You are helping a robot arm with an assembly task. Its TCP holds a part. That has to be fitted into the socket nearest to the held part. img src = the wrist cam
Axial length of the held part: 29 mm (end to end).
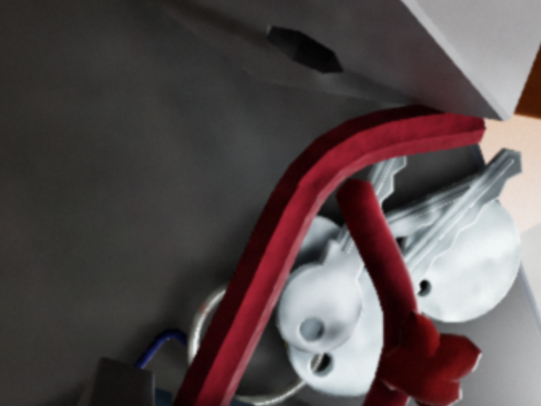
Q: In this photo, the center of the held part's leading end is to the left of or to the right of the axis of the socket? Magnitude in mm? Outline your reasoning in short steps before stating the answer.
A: Leading end at (311, 165), socket at (303, 51)
Gap along the axis ≈ 11.7 mm
Pushed straight in, it lands at (355, 74)
Its miss has a component of 56.9 px to the right
Scale that way ≈ 8.64 px/mm
Offset = 56.9 / 8.64 = 6.6 mm
So: right, 6.6 mm
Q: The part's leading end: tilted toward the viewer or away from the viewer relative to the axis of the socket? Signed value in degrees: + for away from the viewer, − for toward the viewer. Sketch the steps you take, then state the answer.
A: If it were straight, the part would be seen about 82° from end-on
It's seen about 88° from end-on
Its tail end leans 88 - 82 = 6° away from the viewer, so its leading end points toward the viewer
So: -6
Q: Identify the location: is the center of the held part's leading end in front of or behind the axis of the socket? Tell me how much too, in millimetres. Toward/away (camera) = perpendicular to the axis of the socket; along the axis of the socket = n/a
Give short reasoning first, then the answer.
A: Leading end at (311, 165), socket at (303, 51)
Gap along the axis ≈ 11.7 mm
Pushed straight in, it lands at (355, 74)
Its miss has a component of 2.3 px toward the viewer
Scale that way ≈ 2.77 px/mm
Offset = 2.3 / 2.77 = 0.8 mm
So: in front, 0.8 mm
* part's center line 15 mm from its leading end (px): (250, 294)
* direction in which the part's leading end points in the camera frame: [0.43, -0.89, 0.14]
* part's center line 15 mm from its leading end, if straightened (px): (248, 295)
